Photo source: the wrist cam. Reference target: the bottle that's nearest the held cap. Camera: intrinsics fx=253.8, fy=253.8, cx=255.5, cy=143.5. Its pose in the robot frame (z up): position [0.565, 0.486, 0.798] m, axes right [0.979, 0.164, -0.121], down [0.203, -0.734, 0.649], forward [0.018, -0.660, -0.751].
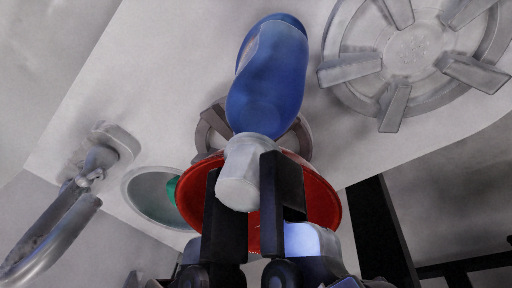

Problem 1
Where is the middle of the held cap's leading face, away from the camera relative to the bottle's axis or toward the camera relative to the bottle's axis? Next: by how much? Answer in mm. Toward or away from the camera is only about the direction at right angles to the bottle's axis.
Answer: Toward, 5.1 mm
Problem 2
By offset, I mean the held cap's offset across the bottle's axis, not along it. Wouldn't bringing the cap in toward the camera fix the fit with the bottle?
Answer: No
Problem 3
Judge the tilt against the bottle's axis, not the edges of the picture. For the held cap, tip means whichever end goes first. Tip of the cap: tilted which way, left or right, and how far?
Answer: 8° to the right
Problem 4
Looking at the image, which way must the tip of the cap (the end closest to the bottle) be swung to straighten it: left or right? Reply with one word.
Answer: left
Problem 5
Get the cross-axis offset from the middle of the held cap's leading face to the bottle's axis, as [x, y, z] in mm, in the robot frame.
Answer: [-0.6, -5.1, 0.0]
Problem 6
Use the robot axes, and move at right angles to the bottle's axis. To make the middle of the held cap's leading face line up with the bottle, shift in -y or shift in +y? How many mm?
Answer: -y, 5.1 mm
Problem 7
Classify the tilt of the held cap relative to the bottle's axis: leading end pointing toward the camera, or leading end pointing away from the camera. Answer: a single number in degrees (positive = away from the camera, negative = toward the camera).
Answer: 1
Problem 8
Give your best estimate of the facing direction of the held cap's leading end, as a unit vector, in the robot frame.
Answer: [0.13, -0.02, -0.99]
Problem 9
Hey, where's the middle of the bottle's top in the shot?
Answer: (259, 120)
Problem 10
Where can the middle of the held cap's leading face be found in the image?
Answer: (254, 155)
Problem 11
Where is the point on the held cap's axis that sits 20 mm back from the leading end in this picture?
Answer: (241, 188)
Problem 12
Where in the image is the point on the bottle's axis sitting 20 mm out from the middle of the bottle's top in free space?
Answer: (255, 143)
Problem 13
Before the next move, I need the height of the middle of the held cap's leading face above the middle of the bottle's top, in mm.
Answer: 33.5 mm
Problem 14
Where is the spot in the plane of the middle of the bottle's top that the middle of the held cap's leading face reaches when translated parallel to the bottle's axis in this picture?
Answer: (262, 113)
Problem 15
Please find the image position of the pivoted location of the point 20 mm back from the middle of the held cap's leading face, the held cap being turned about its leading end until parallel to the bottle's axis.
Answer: (247, 191)
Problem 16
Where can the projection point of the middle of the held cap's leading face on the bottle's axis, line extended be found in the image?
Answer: (251, 163)
